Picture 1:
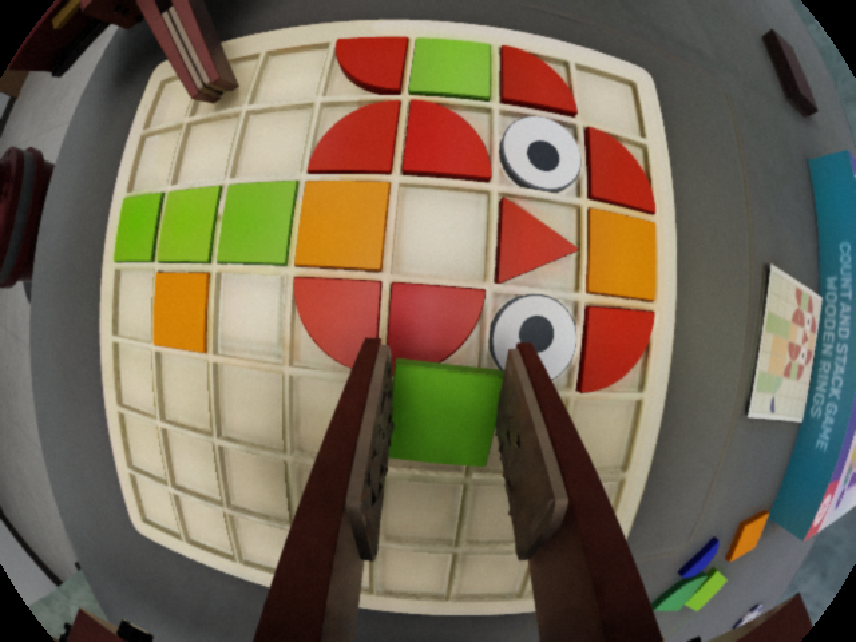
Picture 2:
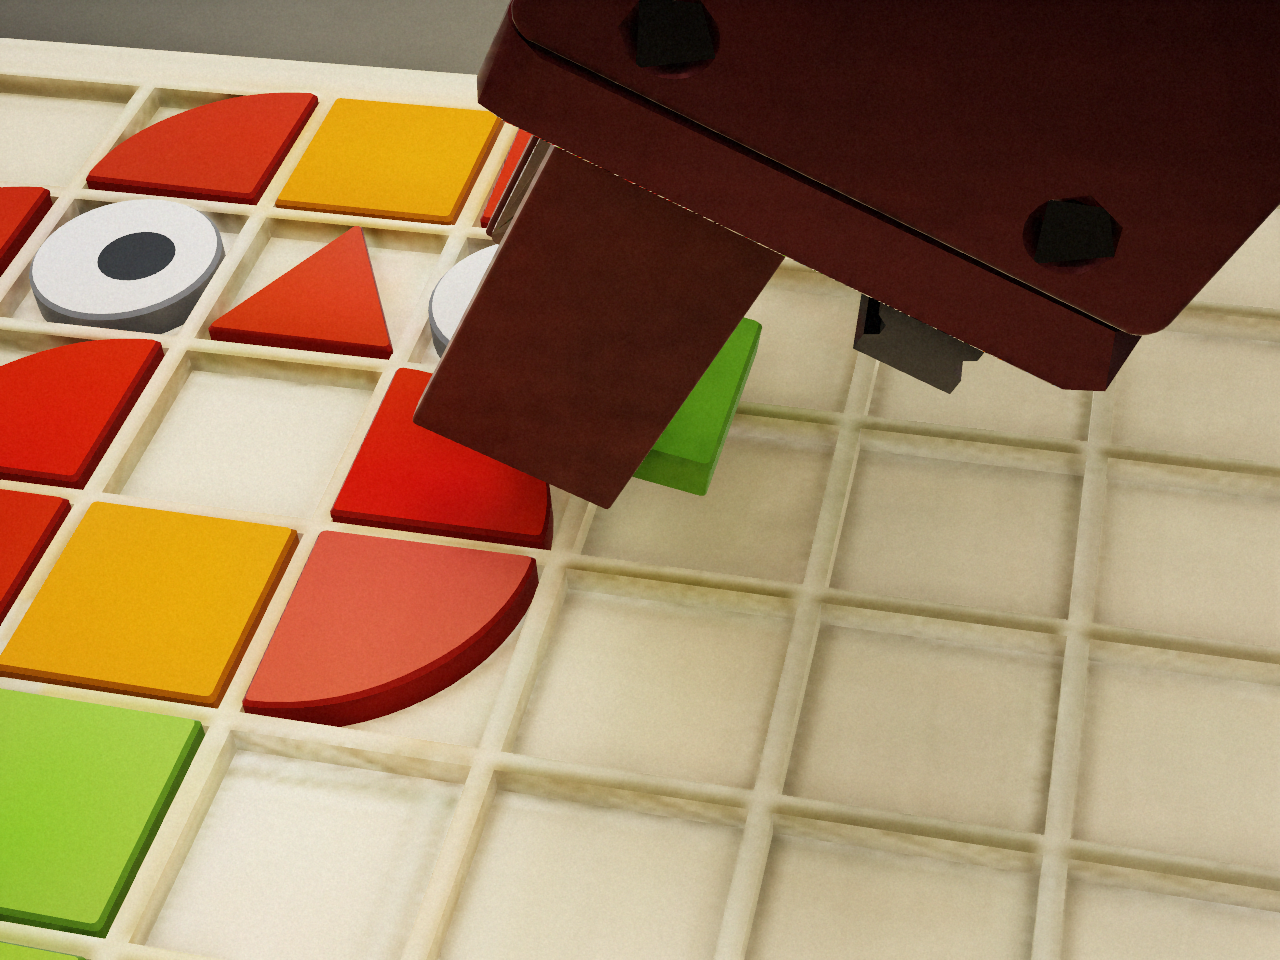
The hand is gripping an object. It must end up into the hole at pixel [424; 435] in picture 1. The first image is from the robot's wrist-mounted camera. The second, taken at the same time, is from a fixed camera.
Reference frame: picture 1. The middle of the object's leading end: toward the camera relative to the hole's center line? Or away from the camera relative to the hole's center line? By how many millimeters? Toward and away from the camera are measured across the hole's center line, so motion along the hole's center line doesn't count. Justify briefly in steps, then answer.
Picture 1: leading end at [442, 412], hole at [424, 435]
Picture 2: leading end at [624, 390], hole at [709, 487]
Let g be the gap along the axis, d the offset away from picture 1's camera, and s the offset to the right in picture 1
s ≈ 5.0 mm
In picture 1 it looks -5.9 mm out along the axis: 0.37 g + 0.93 d - 0.06 s = -5.9
In picture 2 it looks 11.7 mm out along the axis: 0.7 g - 0.08 d + 0.71 s = 11.7
Solving: g = 10.5 mm, d = -10.2 mm
=> toward, 10.2 mm

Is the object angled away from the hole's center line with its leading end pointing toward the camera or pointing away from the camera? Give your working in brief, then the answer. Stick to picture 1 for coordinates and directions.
If it were straight, the object would be seen about 18° from end-on
It's seen about 27° from end-on
Its rear end leans 27 - 18 = 9° away from the camera, so its leading end points toward the camera
=> toward

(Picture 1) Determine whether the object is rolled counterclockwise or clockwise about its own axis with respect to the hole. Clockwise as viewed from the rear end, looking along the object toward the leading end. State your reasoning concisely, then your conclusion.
Across its leading end, its midline runs from [391, 406] to [493, 417]
Matched to the hole, that would run from [391, 408] to [493, 415]
So it's rolled about 2° clockwise
=> clockwise

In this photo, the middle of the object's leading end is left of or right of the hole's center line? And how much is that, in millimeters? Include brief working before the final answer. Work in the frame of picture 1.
Leading end at [442, 412], hole at [424, 435]
Gap along the axis ≈ 10.4 mm
Pushed straight in, it lands at [441, 401]
Its miss has a component of 17.5 px right
Scale that way ≈ 3.52 px/mm
Offset = 17.5 / 3.52 = 5.0 mm
=> right, 5.0 mm
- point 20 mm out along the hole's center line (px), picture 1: [423, 465]
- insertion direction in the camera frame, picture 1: [0.01, -0.04, 1.00]
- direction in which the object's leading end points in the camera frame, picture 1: [0.00, -0.20, 0.98]
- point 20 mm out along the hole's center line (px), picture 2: [704, 359]
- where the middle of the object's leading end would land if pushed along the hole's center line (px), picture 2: [629, 454]

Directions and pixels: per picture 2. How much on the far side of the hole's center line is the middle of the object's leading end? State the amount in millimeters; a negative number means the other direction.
6.4

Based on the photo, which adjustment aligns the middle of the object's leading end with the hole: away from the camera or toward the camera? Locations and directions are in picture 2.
toward

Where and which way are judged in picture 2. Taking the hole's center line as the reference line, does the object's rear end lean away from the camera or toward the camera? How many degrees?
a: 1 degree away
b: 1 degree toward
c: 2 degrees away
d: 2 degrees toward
d
